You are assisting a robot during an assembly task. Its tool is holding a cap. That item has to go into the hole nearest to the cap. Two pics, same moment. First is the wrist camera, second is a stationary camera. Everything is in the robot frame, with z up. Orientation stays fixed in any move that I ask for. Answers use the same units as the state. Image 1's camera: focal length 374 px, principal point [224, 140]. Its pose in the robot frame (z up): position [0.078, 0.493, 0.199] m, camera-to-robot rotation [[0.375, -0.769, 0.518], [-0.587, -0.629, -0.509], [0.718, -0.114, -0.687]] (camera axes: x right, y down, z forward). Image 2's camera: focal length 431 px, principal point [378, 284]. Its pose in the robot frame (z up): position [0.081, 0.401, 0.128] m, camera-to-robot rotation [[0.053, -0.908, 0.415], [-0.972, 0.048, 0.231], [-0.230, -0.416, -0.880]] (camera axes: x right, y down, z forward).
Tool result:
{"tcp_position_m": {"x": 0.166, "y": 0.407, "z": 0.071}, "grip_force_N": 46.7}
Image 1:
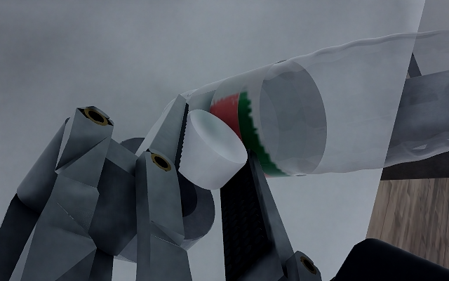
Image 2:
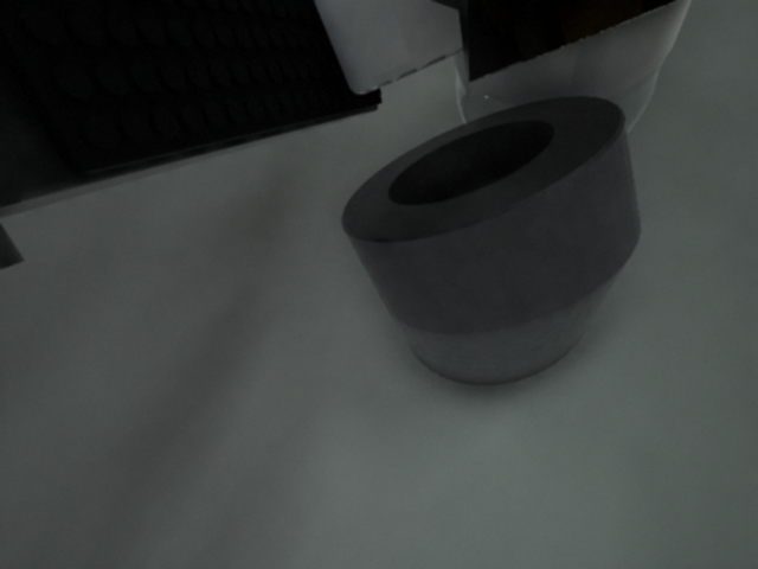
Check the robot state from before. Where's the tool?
{"x": 0.166, "y": 0.407, "z": 0.071}
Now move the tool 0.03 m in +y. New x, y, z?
{"x": 0.166, "y": 0.437, "z": 0.071}
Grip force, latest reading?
46.7 N
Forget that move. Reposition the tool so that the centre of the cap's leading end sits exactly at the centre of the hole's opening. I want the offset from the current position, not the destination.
{"x": -0.008, "y": -0.004, "z": -0.019}
